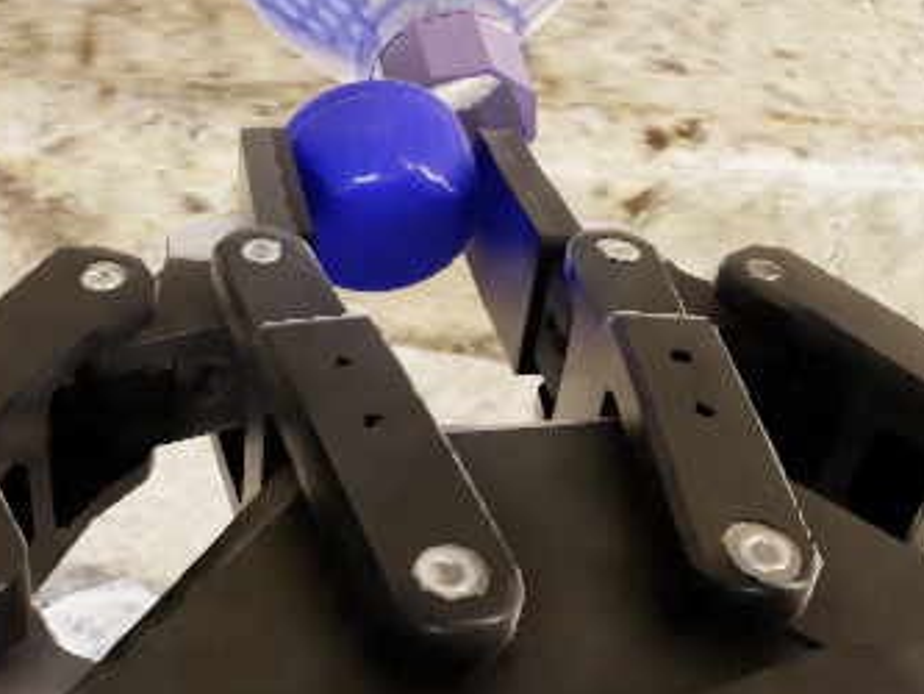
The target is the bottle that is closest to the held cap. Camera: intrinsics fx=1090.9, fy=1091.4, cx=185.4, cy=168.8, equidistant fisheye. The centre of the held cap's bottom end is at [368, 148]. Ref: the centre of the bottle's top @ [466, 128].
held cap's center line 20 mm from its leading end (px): [386, 238]
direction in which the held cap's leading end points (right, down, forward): [-0.01, -0.69, 0.72]
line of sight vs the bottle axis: 44 degrees
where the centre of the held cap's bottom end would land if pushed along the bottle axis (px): [364, 128]
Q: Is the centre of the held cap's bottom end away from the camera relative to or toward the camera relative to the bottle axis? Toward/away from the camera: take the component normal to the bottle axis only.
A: toward
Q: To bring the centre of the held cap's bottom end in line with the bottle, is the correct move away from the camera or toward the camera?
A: away
